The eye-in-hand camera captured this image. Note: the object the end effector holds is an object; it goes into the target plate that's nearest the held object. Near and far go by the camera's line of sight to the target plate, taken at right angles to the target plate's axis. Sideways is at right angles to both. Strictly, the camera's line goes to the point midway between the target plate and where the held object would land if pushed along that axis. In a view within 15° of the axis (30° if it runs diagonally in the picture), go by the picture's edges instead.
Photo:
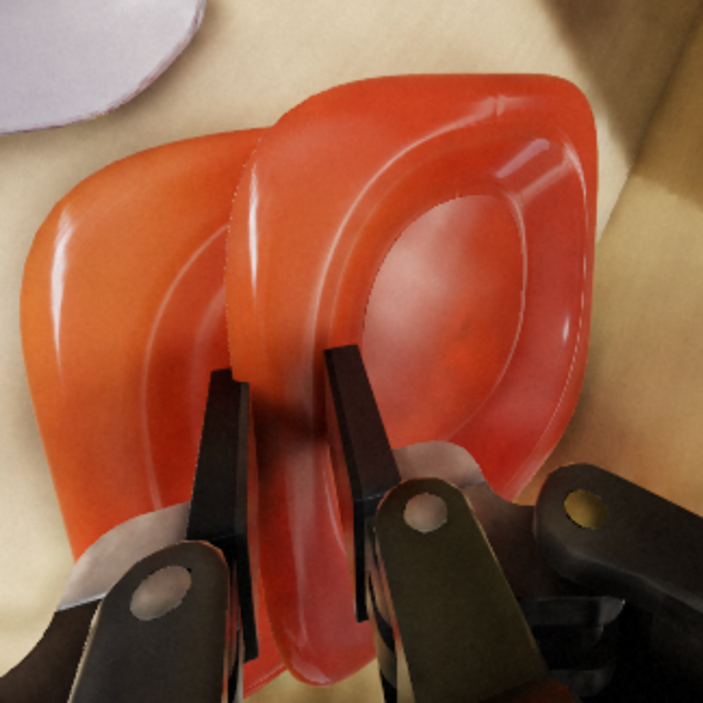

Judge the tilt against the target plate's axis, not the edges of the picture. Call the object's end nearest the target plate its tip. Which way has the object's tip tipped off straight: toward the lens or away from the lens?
Toward the lens, by 7°.
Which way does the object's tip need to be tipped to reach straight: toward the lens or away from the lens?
Away from the lens, by 7°.
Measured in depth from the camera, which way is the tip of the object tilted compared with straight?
Toward the camera
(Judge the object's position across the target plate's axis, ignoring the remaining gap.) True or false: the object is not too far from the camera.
False
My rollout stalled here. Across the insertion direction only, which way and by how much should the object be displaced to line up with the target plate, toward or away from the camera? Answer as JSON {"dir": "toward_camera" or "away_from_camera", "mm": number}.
{"dir": "toward_camera", "mm": 6.7}
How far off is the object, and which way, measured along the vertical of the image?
25.5 mm toward the top
